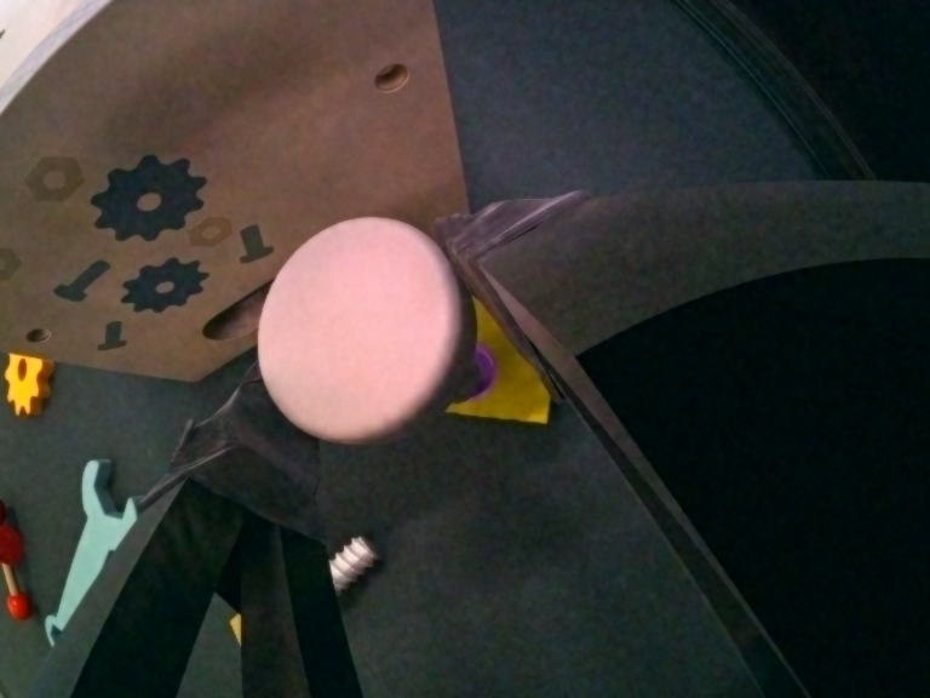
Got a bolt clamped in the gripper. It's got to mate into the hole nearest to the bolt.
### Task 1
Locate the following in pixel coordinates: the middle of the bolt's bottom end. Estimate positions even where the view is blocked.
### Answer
(454,377)
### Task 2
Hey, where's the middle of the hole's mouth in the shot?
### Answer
(465,370)
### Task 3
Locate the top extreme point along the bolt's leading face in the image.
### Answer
(455,351)
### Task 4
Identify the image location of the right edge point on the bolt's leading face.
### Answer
(481,376)
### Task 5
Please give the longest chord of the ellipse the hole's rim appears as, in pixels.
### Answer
55 px
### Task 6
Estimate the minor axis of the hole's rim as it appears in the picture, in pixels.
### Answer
55 px
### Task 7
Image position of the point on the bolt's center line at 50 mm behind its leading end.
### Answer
(361,330)
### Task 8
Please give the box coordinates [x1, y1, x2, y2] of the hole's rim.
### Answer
[438, 343, 493, 397]
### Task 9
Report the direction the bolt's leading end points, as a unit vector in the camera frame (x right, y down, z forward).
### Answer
[0.26, 0.20, 0.94]
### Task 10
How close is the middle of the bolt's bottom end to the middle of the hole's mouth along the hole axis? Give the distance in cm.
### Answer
Hard to tell from nearly end-on: roughly 0.80 to 2.10 cm. A look from the side would help.
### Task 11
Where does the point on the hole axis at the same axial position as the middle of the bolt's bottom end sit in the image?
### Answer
(461,365)
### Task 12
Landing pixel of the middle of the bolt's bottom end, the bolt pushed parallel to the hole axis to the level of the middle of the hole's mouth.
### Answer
(459,381)
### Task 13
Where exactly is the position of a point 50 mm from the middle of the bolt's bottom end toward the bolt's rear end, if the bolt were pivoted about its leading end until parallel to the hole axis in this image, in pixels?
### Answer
(419,350)
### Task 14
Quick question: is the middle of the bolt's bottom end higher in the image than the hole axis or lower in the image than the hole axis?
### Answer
Lower
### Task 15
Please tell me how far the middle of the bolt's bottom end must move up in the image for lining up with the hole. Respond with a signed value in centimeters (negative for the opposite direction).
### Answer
+0.30
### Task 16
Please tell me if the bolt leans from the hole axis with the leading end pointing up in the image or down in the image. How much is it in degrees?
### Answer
Down, 4 degrees
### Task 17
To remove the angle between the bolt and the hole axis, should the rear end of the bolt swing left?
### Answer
No
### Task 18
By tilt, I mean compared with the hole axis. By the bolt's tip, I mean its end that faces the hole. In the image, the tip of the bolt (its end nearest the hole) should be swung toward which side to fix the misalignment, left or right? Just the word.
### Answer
left
